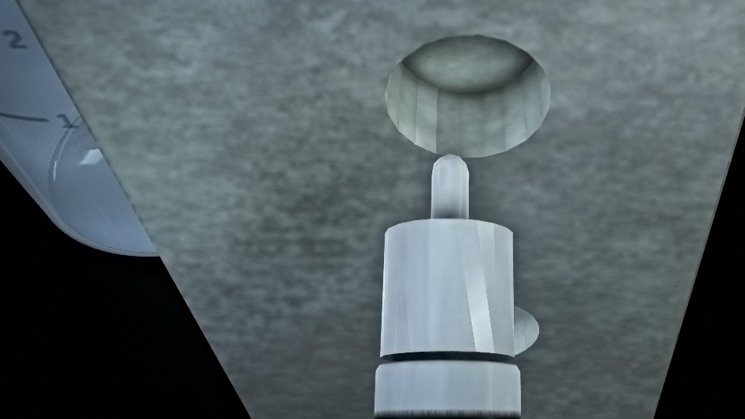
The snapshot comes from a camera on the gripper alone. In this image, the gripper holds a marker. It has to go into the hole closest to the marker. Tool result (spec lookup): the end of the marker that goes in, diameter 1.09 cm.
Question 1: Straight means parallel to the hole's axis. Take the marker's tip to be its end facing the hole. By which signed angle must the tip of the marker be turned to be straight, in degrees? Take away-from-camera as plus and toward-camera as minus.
+24°
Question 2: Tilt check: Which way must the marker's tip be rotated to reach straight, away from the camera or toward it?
The tip must be rotated 24° away from the camera.
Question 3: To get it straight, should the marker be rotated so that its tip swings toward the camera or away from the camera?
Away from the camera
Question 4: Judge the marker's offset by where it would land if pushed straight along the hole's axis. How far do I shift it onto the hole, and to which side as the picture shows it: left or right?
2 mm to the right
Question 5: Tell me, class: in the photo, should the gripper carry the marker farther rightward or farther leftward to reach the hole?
It should carry it farther rightward.
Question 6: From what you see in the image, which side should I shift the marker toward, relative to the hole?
The right
